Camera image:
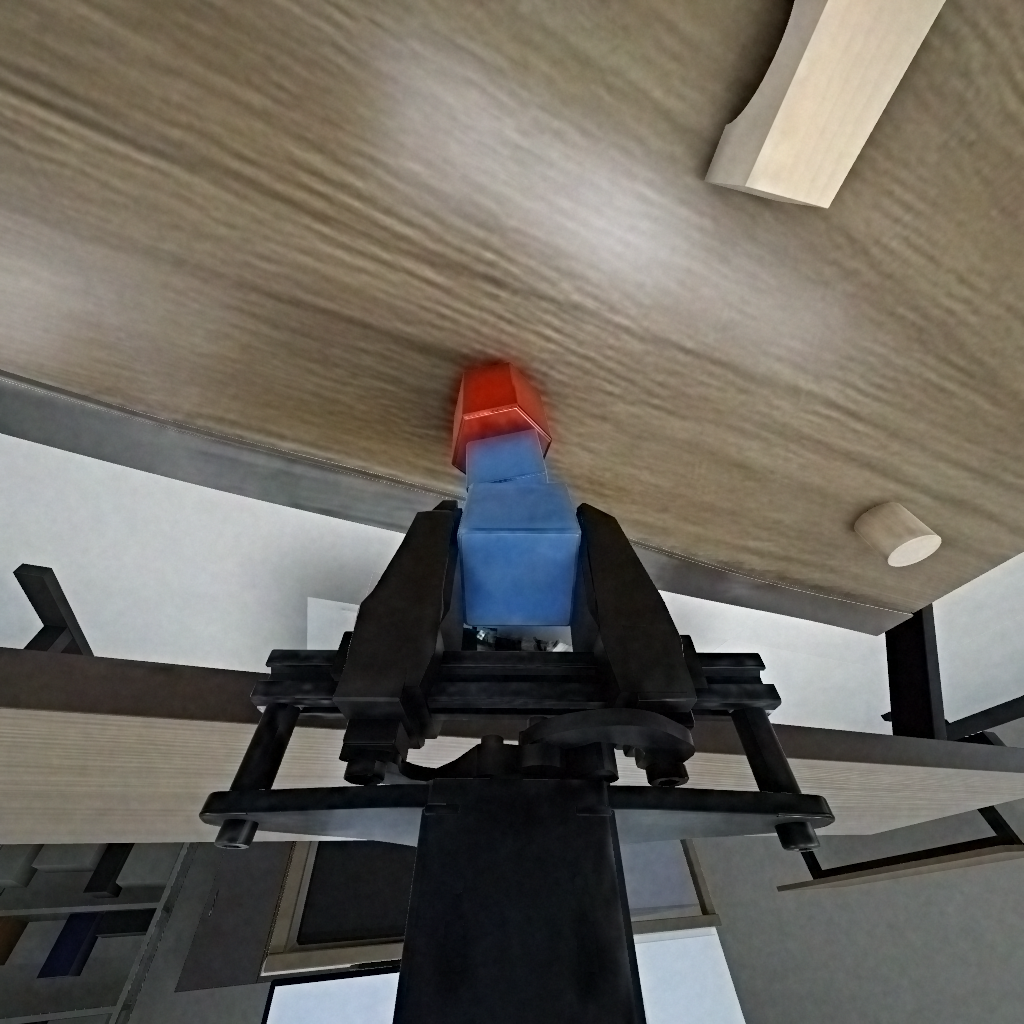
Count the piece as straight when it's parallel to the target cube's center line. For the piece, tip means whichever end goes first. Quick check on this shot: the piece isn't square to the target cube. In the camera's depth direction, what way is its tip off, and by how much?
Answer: Away from the camera, 16.0°

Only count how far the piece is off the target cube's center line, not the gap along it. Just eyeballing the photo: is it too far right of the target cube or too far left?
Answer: It's too far right.

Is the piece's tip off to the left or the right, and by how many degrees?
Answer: The right, 2.7°

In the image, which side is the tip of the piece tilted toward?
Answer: Right

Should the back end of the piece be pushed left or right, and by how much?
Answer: Right, 2.7°

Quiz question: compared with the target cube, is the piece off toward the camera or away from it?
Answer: Toward it

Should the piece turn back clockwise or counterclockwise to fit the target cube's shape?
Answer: counterclockwise

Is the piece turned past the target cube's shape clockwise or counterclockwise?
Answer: clockwise
